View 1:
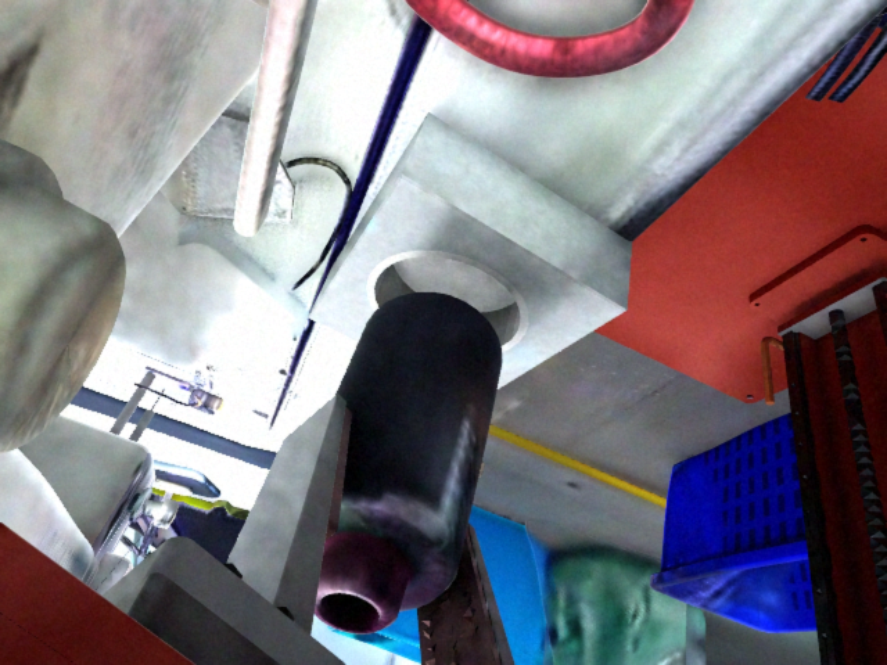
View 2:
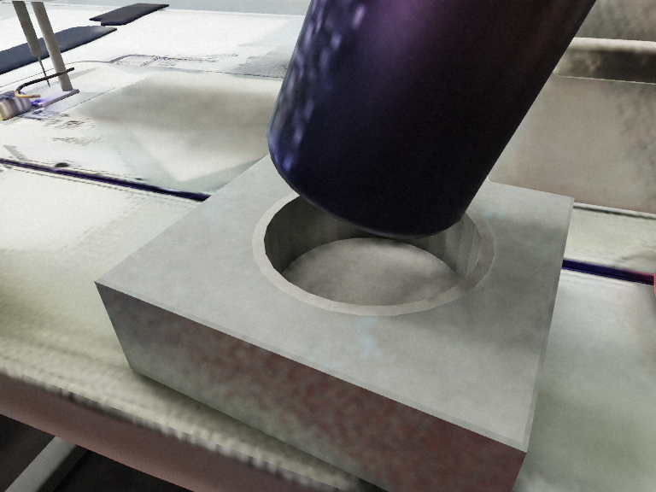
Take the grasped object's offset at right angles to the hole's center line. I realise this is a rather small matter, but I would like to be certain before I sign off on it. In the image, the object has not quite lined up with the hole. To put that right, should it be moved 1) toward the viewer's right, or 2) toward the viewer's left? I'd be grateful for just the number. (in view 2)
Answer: 1
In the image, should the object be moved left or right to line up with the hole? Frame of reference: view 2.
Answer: Right
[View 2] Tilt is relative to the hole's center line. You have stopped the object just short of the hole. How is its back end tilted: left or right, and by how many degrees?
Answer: Right, 22°
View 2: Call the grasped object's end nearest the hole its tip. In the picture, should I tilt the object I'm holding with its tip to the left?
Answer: No
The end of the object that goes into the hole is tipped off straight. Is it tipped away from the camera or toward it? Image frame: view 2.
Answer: away
